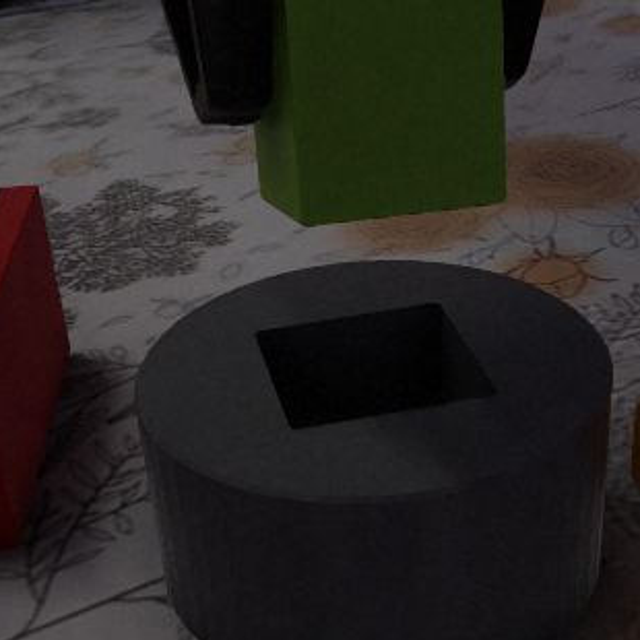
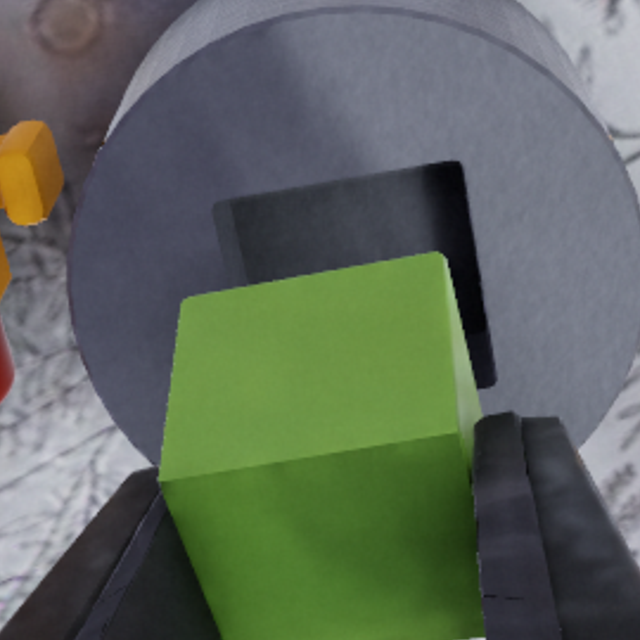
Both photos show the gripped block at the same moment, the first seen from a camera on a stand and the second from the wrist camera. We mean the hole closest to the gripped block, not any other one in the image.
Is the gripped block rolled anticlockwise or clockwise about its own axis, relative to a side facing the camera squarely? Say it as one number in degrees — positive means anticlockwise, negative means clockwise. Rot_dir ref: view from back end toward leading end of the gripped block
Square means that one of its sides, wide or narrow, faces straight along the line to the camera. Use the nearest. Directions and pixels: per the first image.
15

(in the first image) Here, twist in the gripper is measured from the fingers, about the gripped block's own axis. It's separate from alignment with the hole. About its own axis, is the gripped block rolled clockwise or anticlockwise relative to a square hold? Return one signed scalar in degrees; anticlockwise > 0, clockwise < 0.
1

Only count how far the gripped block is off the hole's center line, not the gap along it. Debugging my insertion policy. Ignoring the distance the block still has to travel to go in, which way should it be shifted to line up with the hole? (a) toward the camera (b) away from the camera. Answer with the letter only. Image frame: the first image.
b

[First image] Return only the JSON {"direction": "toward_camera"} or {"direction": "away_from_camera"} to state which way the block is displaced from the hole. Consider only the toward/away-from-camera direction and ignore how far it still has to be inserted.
{"direction": "toward_camera"}

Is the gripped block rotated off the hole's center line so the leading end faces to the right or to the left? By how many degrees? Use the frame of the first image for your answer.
right, 1°

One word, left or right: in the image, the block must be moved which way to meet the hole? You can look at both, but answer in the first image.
left

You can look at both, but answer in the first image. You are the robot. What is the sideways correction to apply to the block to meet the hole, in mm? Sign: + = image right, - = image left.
-1.9 mm

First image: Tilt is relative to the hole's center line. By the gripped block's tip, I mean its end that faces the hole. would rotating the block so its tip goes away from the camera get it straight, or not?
yes

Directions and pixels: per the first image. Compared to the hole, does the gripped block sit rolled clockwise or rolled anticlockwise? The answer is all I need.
anticlockwise
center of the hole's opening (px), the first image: (370, 361)
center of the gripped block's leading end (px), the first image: (377, 202)
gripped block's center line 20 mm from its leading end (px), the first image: (367, 31)
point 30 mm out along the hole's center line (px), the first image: (359, 146)
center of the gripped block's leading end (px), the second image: (340, 372)
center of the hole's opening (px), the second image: (357, 296)
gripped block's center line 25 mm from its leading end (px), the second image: (339, 563)
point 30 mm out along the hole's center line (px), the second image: (359, 423)
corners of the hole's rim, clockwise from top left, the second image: (209, 202), (461, 158), (498, 386), (261, 424)
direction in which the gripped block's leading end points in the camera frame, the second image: [0.00, -0.62, 0.78]
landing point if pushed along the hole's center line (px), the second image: (341, 278)
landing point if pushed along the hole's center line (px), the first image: (384, 368)
